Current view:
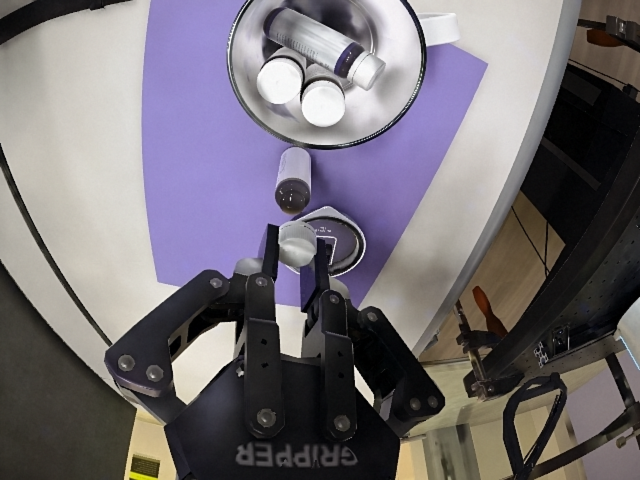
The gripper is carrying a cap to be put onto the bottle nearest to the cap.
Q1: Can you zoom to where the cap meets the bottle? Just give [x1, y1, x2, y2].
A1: [220, 170, 350, 300]
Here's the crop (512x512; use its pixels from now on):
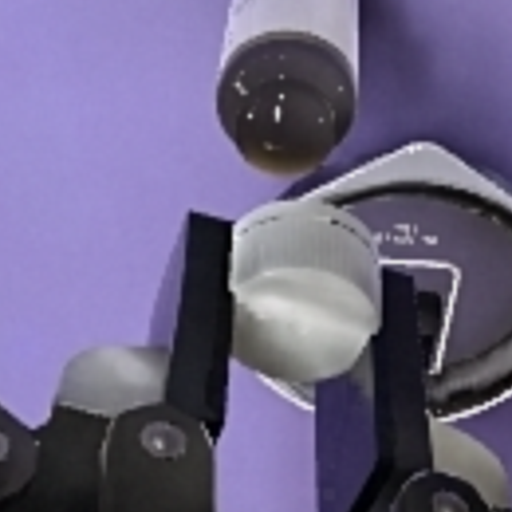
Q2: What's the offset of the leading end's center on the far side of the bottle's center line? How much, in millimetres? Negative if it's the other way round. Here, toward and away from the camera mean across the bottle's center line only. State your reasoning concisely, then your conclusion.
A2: Leading end at (300, 259), bottle at (284, 138)
Gap along the axis ≈ 35.1 mm
Pushed straight on, it lands at (306, 115)
Its miss has a component of 24.1 px to the near side
Scale that way ≈ 5.12 px/mm
Offset = 24.1 / 5.12 = 4.7 mm
Answer: -4.7
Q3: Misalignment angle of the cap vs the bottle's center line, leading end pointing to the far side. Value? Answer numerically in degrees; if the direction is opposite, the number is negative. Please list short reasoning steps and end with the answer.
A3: If it were straight, the cap would be seen about 41° from end-on
It's seen about 42° from end-on
Its rear end leans 42 - 41 = 1° to the far side, so its leading end points to the near side
Answer: -1
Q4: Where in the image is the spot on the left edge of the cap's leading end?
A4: (221, 255)
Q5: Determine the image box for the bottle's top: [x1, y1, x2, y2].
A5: [234, 96, 334, 177]
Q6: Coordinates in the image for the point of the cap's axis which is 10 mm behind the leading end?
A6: (298, 310)
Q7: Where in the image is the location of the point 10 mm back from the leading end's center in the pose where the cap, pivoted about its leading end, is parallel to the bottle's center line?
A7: (298, 309)
